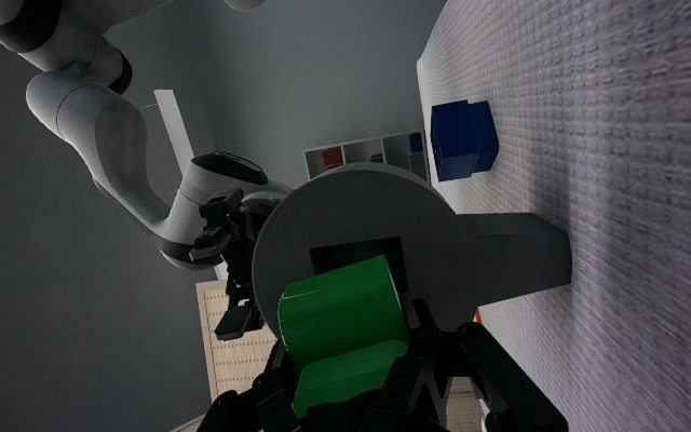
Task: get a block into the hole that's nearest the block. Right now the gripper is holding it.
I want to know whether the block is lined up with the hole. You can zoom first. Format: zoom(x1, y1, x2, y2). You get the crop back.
zoom(230, 172, 490, 432)
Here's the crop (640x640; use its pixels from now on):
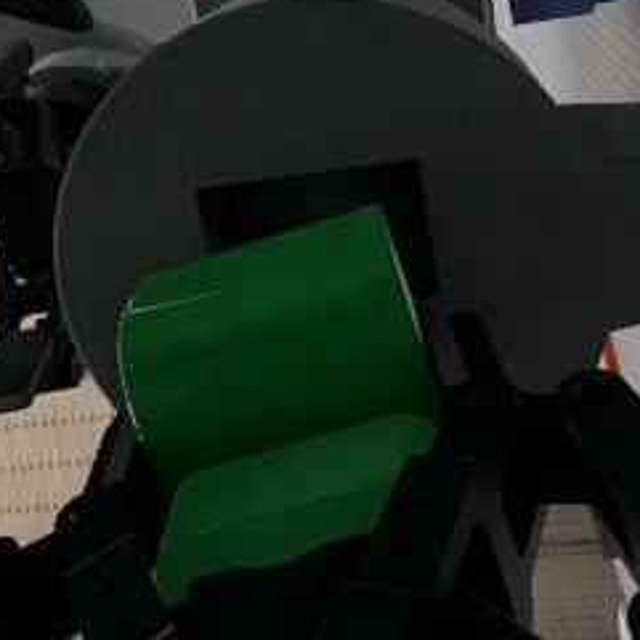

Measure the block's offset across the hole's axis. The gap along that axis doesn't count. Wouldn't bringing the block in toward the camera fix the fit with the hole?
Yes

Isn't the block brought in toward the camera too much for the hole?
No

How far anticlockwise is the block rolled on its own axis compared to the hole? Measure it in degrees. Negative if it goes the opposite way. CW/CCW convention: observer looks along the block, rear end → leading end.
9

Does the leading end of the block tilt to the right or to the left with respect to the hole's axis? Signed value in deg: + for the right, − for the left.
-4

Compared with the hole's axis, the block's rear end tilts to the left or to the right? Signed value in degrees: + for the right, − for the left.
4

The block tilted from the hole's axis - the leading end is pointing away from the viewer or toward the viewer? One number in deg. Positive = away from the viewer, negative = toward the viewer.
5

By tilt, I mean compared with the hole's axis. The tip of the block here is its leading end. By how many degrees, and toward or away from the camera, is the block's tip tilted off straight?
5 degrees, away from the camera.

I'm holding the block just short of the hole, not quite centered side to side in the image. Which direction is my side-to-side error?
Leftward.

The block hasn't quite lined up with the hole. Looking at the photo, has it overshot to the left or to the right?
It has overshot to the left.

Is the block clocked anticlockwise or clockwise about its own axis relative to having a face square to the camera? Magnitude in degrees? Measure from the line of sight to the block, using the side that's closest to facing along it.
23° anticlockwise
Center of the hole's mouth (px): x=323, y=278
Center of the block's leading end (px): x=298, y=355
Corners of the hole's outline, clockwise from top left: x=193, y=188, x=418, y=158, x=450, y=367, x=236, y=387
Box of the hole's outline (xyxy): [193, 158, 450, 387]
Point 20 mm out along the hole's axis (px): x=316, y=311
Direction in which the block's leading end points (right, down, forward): [0.05, -0.17, 0.98]
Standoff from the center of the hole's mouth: 33.7 mm
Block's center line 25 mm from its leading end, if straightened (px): x=286, y=413
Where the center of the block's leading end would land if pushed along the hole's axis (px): x=311, y=294
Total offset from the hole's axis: 6.1 mm
